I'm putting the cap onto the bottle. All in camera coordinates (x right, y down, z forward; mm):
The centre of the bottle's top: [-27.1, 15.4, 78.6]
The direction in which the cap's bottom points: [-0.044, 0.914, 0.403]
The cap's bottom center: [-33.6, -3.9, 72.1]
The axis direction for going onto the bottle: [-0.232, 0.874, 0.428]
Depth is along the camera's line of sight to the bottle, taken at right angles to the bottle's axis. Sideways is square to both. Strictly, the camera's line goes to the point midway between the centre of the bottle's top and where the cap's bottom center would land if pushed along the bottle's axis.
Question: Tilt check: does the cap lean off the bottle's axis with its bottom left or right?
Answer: Right
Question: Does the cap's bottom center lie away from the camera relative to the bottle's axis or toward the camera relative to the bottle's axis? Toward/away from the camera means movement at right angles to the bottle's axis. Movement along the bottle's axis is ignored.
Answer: Away
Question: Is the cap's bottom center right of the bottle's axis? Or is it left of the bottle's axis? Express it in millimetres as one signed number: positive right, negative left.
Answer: -9.7
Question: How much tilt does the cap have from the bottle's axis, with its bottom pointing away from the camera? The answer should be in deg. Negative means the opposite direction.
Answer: -6
